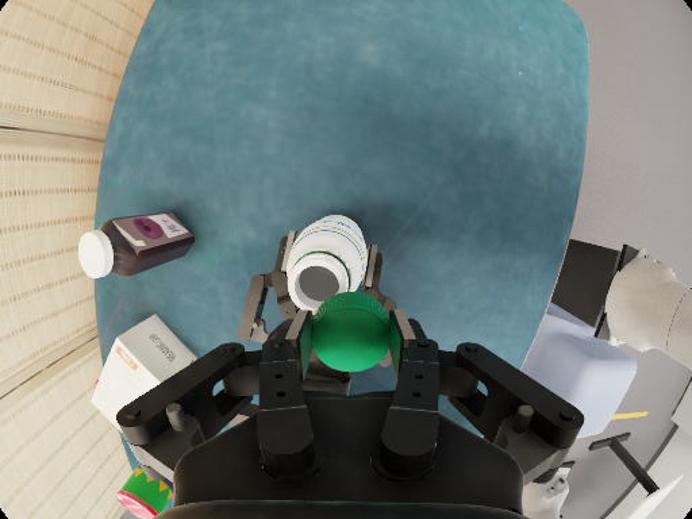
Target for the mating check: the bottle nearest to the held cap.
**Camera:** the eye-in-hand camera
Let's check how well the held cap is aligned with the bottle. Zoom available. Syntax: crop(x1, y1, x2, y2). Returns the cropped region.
crop(210, 230, 430, 450)
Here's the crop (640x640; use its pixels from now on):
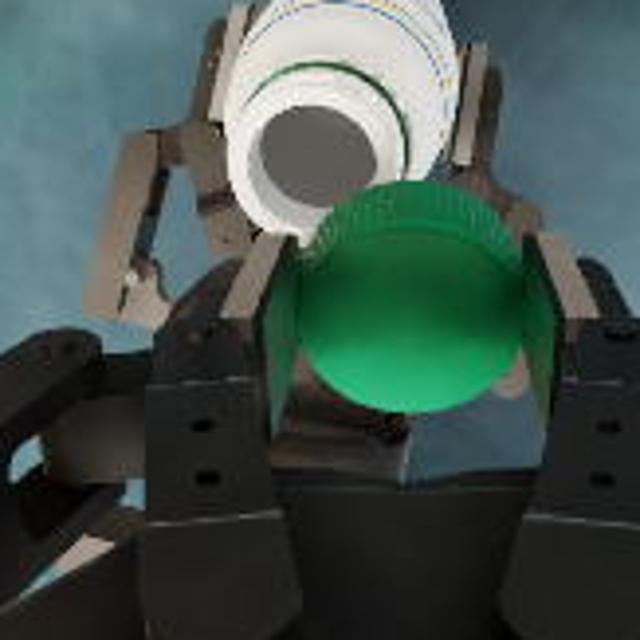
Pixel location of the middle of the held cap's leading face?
[411, 278]
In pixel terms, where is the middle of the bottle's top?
[312, 168]
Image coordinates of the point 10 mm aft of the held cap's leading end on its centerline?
[411, 306]
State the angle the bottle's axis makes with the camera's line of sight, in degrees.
18
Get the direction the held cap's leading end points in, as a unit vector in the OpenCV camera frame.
[0.02, -0.31, 0.95]
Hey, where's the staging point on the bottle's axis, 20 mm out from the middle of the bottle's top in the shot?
[298, 201]
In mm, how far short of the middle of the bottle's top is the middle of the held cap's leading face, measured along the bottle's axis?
10.8 mm
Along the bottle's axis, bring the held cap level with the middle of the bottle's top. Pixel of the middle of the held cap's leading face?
[411, 256]
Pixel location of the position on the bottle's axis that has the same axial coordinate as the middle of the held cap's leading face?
[305, 185]
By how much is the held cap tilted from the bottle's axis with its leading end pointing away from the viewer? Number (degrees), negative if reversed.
-6
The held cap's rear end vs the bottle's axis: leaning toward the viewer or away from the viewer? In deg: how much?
6 deg away
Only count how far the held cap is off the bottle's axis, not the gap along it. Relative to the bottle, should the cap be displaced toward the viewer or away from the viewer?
Toward the viewer
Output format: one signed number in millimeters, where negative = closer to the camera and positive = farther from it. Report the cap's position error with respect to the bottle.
14.4
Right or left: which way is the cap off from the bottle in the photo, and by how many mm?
Right, 22.9 mm
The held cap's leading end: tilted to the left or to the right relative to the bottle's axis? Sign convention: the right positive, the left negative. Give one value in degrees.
-2
